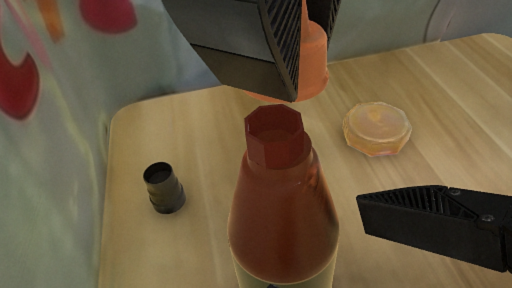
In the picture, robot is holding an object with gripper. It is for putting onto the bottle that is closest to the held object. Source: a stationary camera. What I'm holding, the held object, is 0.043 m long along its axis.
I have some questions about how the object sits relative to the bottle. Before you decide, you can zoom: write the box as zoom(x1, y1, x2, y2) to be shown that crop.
zoom(220, 40, 370, 190)
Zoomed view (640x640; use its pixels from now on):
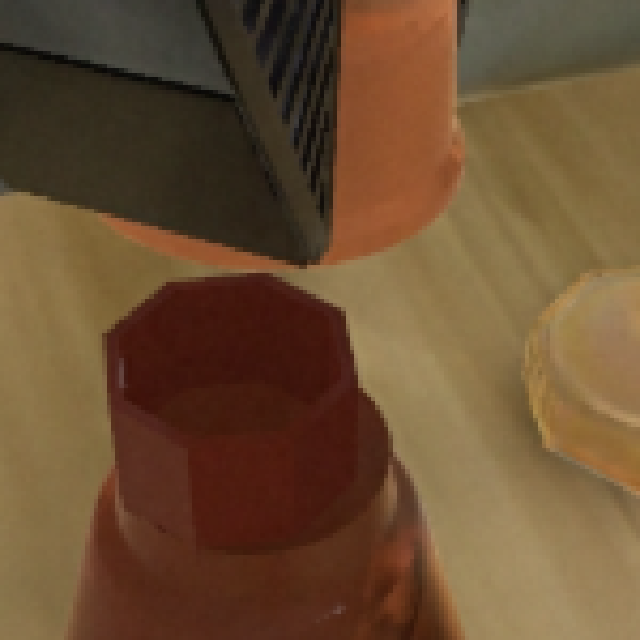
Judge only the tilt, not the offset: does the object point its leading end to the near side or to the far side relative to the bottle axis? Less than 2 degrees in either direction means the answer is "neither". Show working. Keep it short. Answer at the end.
If it were straight, the object would be seen about 53° from end-on
It's seen about 59° from end-on
Its back end leans 59 - 53 = 6° to the far side, so its leading end points to the near side
=> Near side
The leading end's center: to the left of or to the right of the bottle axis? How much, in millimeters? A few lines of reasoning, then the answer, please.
Leading end at (267, 164), bottle at (228, 356)
Gap along the axis ≈ 22.1 mm
Pushed straight on, it lands at (273, 355)
Its miss has a component of 45.1 px right
Scale that way ≈ 10.62 px/mm
Offset = 45.1 / 10.62 = 4.2 mm
=> Right, 4.2 mm
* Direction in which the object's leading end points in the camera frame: [0.03, 0.75, 0.66]
